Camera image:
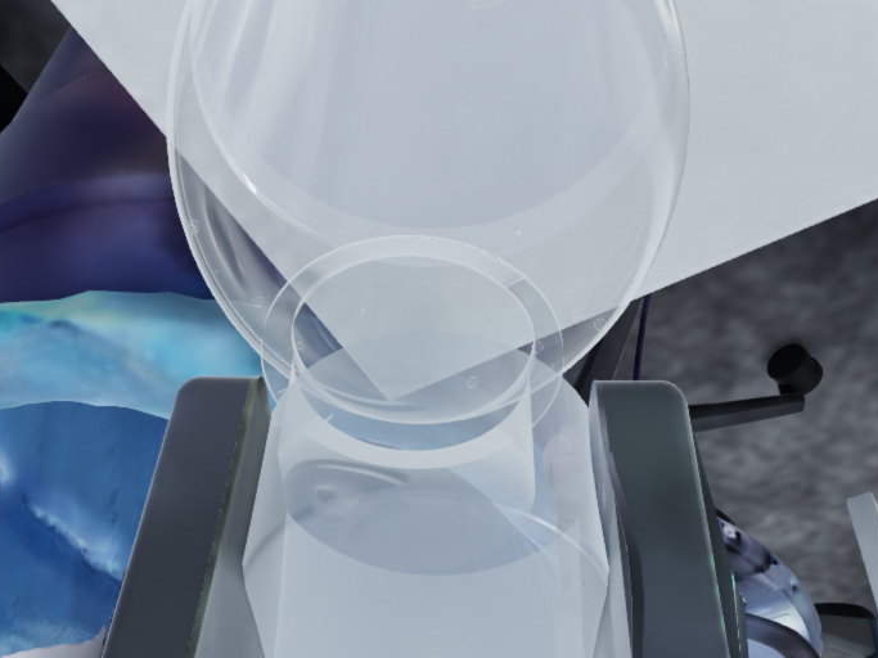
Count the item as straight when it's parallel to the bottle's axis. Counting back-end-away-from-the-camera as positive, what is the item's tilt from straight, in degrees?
-3.4 degrees
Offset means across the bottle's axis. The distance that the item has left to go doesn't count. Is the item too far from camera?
No
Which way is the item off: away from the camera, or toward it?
toward
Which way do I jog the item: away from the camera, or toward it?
away
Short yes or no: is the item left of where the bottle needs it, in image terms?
No
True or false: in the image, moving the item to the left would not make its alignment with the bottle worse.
True
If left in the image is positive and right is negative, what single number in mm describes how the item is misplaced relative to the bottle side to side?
-2.5 mm
